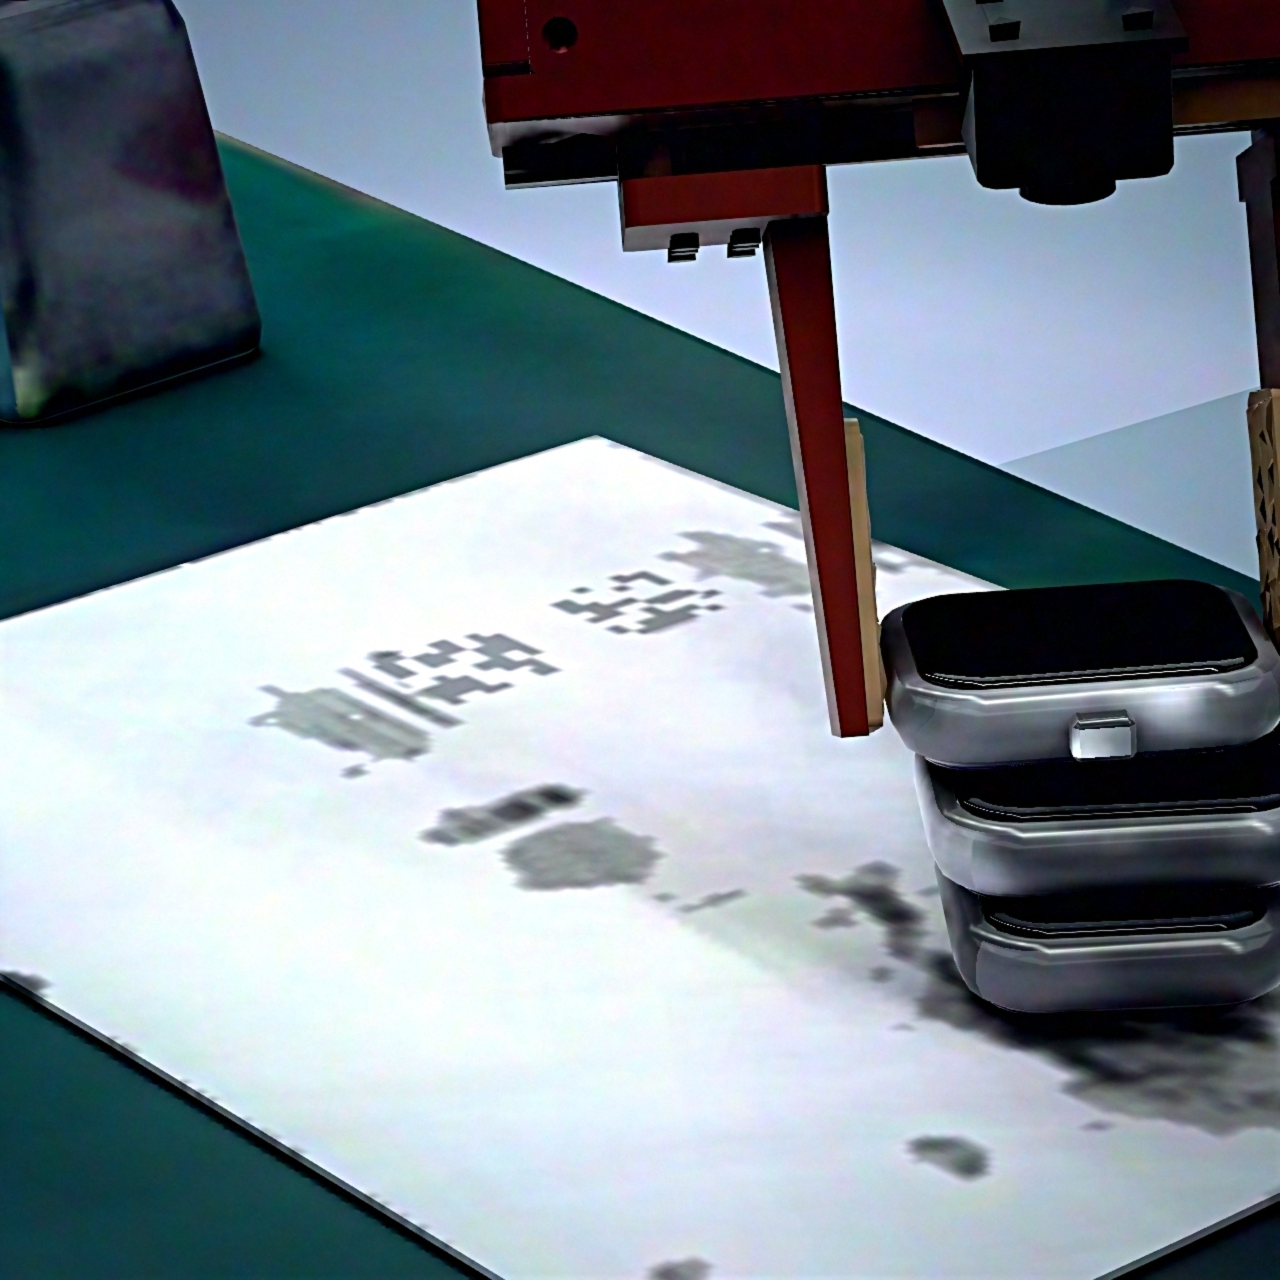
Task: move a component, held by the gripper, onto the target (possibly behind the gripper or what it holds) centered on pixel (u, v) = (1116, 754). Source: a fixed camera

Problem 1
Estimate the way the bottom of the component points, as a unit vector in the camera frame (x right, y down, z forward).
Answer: [0.05, 0.94, 0.33]
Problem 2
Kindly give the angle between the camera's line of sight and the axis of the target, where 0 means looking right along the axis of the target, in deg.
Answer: 67
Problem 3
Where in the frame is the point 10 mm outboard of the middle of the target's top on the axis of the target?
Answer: [1116, 683]
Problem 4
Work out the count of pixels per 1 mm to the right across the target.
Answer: 7.7
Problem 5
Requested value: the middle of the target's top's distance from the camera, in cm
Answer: 62.3 cm
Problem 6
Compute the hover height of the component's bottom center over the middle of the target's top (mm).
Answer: 1.8
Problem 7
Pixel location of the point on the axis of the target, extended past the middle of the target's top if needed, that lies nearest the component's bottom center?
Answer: [1116, 741]
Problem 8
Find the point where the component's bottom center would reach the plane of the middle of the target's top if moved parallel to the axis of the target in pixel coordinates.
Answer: [1079, 741]
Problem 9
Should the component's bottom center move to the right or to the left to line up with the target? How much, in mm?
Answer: 4.8 mm right
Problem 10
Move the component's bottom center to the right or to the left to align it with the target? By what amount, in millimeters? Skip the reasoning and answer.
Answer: 4.8 mm right
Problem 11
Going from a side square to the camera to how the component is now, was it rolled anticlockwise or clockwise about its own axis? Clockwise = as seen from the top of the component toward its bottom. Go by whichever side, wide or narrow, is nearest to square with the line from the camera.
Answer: Anticlockwise
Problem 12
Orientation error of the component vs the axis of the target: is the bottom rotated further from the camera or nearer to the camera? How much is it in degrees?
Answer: 2° nearer
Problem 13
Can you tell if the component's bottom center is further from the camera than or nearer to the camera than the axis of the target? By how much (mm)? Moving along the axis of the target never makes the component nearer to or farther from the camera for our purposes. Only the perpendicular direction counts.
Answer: 4.2 mm further
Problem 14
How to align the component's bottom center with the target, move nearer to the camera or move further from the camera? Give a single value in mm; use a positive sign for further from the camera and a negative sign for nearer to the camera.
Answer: -4.2
